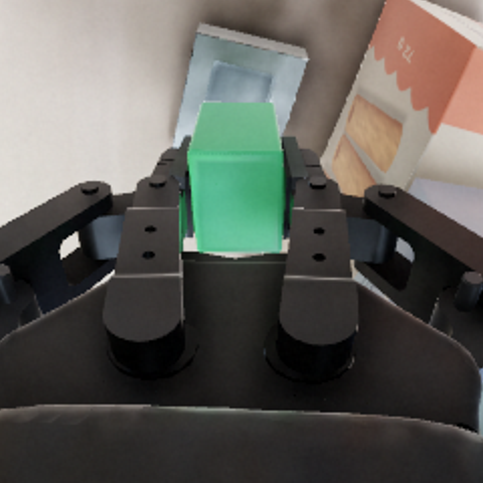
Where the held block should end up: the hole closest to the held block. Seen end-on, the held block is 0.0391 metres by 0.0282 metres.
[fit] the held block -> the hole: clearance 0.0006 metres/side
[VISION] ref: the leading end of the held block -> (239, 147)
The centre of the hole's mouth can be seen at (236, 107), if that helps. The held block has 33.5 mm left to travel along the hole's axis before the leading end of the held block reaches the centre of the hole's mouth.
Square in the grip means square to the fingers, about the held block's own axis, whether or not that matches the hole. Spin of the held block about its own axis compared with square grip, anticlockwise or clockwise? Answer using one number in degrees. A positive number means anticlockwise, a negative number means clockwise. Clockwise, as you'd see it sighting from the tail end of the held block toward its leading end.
2
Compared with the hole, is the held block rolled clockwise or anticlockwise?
Anticlockwise
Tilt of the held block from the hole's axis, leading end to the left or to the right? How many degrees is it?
0 degrees
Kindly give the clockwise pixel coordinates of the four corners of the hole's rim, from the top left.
(214, 60), (279, 75), (255, 149), (196, 136)
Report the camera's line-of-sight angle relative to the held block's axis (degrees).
28
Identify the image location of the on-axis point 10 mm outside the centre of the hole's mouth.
(235, 117)
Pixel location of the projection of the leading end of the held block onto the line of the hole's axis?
(234, 147)
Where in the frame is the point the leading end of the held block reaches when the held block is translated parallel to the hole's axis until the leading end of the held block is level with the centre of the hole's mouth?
(240, 107)
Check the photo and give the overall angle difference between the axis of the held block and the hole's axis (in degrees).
6
